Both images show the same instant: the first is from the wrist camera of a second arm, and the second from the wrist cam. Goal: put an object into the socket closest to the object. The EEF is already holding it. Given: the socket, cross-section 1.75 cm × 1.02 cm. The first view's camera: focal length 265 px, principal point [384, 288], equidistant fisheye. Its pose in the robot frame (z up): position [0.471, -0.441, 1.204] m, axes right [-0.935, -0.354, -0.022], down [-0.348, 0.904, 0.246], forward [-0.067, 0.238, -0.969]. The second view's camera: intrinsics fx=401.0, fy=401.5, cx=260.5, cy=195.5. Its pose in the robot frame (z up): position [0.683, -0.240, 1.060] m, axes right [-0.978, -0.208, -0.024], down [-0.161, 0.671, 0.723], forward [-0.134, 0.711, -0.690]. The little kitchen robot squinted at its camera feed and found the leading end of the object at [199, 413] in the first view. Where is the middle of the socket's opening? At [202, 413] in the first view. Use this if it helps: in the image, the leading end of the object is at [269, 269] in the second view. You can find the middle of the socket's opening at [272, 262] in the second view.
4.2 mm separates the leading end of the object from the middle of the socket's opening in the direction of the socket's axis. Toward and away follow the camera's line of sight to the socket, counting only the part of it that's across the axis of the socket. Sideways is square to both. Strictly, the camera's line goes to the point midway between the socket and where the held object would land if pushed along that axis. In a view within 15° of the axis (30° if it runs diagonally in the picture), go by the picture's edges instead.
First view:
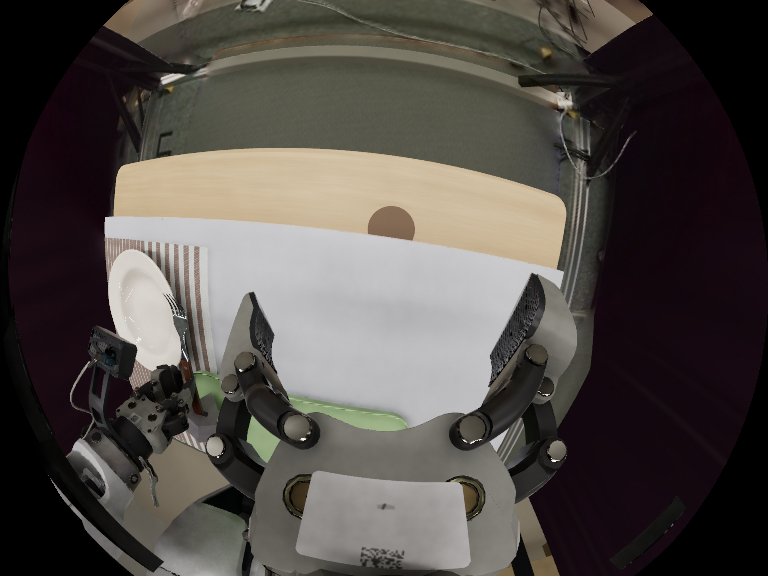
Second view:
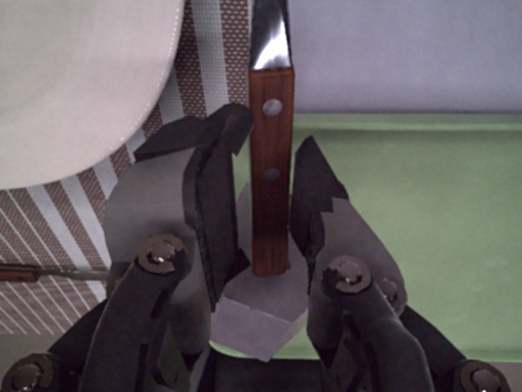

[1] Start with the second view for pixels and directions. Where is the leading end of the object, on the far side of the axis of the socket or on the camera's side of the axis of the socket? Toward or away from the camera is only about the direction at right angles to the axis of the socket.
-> camera's side
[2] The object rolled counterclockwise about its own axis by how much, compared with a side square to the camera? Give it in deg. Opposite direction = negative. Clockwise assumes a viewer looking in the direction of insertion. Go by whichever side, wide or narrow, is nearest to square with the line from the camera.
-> 9
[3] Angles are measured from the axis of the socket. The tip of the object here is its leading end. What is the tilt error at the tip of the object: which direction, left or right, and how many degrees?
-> Right, 13°
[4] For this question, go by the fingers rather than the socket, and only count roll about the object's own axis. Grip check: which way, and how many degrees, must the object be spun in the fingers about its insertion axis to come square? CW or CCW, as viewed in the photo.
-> CW 9°
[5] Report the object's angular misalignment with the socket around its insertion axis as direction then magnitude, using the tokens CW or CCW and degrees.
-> CW 7
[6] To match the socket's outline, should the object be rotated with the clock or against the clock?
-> against
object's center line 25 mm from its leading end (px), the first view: [195, 401]
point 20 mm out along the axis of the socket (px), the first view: [202, 405]
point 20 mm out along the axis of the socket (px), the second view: [283, 236]
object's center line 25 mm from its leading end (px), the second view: [269, 234]
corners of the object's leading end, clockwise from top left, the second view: [253, 263], [282, 259], [285, 275], [255, 279]
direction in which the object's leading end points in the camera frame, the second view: [0.01, 0.69, 0.72]
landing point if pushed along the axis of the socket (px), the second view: [266, 274]
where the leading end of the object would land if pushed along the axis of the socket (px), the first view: [199, 415]
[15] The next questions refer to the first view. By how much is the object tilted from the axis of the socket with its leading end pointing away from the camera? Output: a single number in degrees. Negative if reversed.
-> -8
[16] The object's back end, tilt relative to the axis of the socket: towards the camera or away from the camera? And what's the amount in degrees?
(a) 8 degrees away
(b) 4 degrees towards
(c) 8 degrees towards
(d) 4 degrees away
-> a
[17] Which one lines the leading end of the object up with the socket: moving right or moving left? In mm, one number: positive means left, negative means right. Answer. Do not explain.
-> -6.1
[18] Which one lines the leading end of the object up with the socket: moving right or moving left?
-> right
